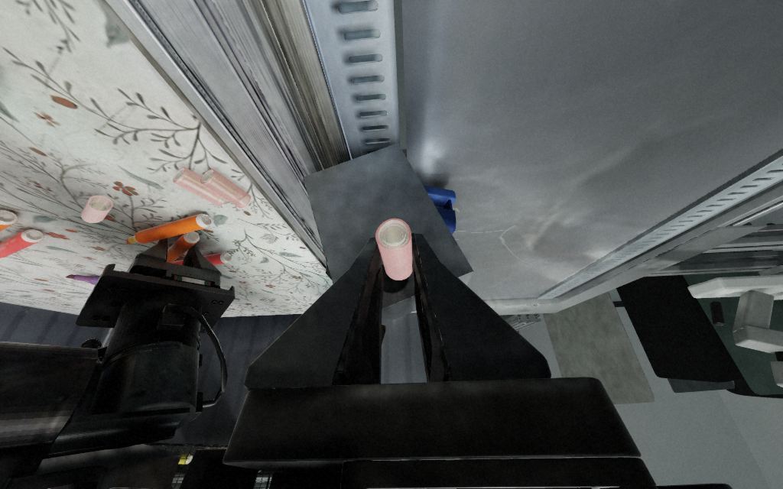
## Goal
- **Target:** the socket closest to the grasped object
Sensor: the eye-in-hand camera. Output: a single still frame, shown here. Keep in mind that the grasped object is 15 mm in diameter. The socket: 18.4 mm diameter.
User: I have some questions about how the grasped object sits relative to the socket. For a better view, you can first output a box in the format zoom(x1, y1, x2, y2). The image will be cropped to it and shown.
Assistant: zoom(370, 220, 470, 320)
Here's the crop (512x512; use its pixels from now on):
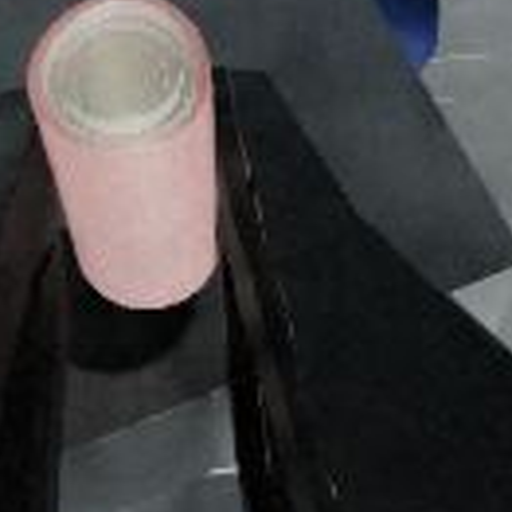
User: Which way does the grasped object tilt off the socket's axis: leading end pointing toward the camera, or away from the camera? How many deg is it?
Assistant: toward, 1°
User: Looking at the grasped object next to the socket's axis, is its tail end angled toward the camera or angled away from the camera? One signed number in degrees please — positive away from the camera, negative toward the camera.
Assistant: +1
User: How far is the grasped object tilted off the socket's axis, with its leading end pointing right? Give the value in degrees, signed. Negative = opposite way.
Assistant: -1
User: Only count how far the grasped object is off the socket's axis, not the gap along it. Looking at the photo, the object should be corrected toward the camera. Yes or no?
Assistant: Yes
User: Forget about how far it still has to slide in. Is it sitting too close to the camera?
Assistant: No
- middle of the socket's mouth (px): [112, 289]
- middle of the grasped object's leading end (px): [147, 241]
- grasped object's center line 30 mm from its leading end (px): [124, 98]
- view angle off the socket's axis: 20°
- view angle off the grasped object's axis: 24°
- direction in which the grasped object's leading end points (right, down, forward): [0.09, 0.48, 0.87]
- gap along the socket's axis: 6.0 mm
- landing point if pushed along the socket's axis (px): [152, 261]
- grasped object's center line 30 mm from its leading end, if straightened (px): [120, 107]
